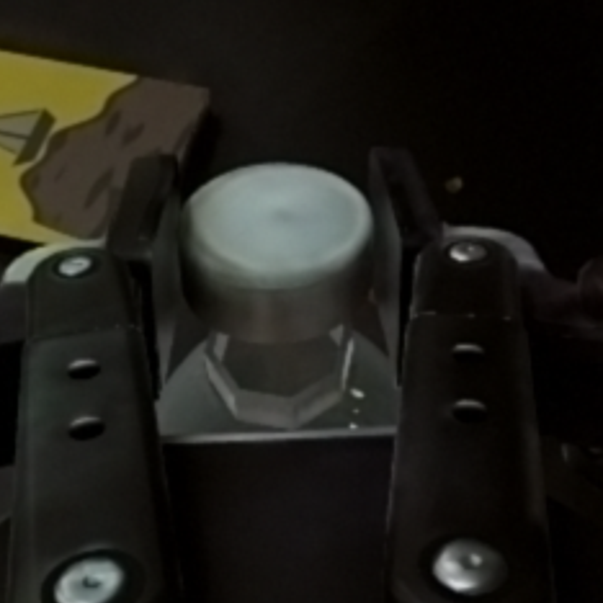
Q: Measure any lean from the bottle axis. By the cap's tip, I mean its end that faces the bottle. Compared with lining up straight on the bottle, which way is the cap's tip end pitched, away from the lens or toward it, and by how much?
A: Toward the lens, 15.6°
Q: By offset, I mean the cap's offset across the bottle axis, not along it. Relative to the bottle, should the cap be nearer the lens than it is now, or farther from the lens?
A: Nearer
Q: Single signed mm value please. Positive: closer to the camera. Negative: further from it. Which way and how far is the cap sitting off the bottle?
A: -3.2
